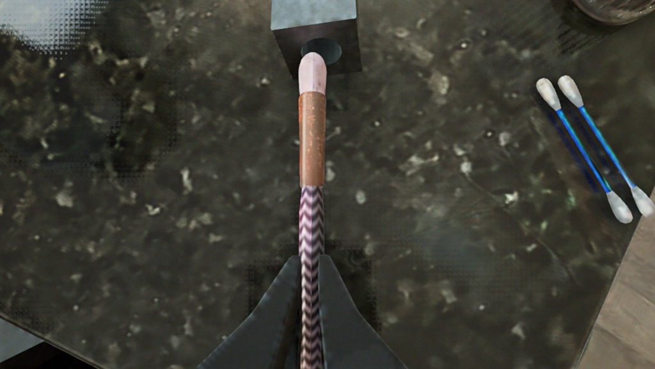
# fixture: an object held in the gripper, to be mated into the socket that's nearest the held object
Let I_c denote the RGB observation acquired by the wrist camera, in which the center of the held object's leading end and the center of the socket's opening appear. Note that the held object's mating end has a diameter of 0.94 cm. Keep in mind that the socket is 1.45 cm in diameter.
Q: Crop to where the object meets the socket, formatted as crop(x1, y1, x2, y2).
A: crop(240, 0, 410, 170)
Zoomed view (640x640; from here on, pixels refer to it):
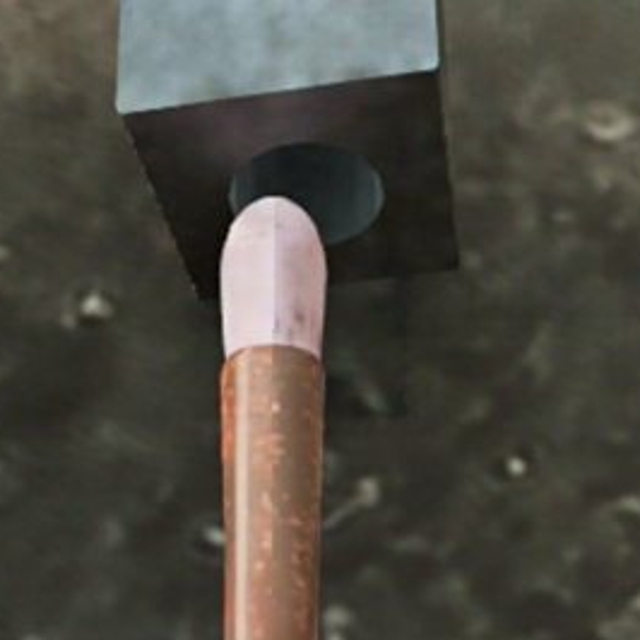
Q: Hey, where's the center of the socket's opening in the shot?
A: (306, 198)
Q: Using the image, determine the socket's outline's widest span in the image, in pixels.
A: 152 px
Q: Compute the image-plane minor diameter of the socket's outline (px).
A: 104 px
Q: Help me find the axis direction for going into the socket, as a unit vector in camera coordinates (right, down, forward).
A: [-0.02, -0.94, 0.33]
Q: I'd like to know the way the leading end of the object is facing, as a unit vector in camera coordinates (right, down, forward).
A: [0.00, -0.99, 0.16]
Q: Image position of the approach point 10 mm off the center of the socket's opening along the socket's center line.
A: (308, 286)
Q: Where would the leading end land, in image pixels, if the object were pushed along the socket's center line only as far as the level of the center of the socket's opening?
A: (273, 171)
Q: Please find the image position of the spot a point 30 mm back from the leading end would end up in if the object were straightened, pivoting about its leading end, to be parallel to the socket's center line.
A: (277, 496)
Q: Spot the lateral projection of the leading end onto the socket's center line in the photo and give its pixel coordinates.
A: (307, 229)
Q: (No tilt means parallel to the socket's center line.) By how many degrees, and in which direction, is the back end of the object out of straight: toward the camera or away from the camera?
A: 10°, away from the camera
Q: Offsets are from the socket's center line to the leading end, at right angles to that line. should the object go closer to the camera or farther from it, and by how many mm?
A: farther from the camera, 3.6 mm
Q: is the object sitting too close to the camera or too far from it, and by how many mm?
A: too close to the camera, 3.6 mm
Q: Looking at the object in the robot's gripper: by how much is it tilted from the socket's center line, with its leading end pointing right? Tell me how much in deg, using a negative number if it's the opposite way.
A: 1
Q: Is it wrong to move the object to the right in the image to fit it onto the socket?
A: No
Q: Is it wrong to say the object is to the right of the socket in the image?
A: Yes
